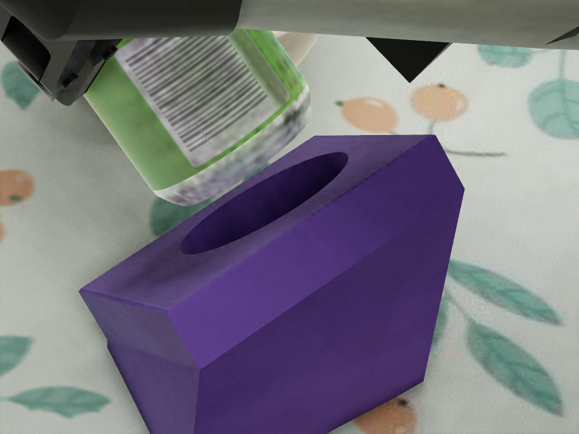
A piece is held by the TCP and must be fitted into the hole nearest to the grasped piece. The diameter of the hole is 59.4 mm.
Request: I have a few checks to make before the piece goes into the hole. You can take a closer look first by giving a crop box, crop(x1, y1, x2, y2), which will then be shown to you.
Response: crop(110, 0, 460, 350)
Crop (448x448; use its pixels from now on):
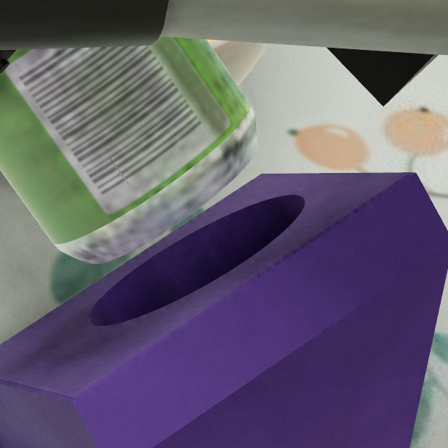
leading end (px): (173, 203)
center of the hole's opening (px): (195, 259)
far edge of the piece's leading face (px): (163, 187)
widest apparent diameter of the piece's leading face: 211 px
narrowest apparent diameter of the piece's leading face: 39 px
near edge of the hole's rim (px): (209, 283)
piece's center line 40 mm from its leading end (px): (76, 66)
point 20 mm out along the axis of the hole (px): (155, 187)
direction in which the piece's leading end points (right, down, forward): [0.56, 0.80, 0.22]
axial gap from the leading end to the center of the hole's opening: 15 mm
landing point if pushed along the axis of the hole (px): (203, 257)
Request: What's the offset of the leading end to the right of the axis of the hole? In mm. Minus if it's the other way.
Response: 2
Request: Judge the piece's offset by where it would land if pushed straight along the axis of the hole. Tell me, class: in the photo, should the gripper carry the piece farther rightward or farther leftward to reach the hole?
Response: It should carry it farther leftward.
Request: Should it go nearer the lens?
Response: No
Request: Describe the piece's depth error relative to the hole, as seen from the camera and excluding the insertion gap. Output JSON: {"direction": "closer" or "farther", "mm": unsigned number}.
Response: {"direction": "closer", "mm": 2}
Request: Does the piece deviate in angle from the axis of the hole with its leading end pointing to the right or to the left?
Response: right
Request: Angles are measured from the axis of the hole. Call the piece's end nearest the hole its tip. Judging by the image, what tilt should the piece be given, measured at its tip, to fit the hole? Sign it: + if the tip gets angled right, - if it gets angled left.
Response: -5°
